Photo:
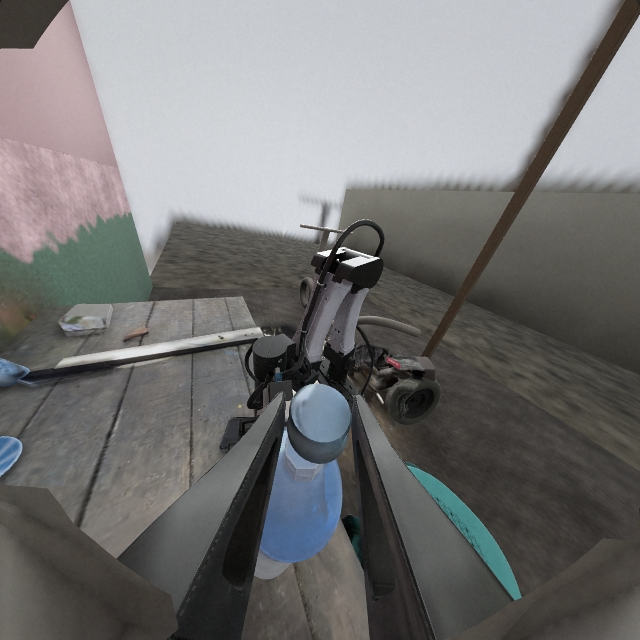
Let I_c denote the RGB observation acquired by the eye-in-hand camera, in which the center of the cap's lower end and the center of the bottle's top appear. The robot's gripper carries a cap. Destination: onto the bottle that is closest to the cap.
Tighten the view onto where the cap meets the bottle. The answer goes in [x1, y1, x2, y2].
[250, 360, 420, 530]
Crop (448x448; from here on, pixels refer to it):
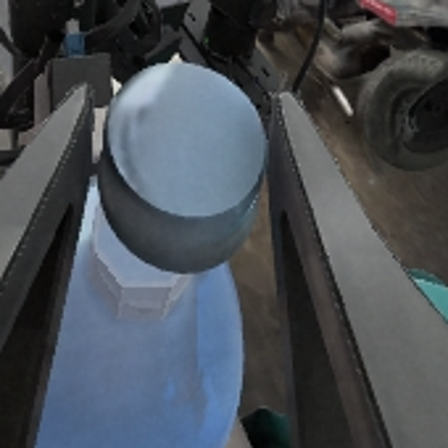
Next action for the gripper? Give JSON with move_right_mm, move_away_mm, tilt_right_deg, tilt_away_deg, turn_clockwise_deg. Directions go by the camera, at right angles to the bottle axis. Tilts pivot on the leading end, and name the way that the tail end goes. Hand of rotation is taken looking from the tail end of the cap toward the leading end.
{"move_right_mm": -3.7, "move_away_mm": 4.5, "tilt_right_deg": 0, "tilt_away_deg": 7, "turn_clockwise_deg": 0}
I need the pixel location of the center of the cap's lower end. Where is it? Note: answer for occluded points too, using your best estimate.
(178, 177)
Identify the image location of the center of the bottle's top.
(149, 224)
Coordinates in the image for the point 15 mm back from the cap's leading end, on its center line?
(189, 143)
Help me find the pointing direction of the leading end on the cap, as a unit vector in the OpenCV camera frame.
[-0.15, 0.79, 0.60]
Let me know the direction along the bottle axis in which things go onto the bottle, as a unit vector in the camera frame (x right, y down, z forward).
[-0.17, 0.85, 0.49]
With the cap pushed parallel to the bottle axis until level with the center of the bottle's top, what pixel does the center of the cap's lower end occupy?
(158, 248)
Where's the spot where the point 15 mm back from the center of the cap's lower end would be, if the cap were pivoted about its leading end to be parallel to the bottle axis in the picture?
(190, 134)
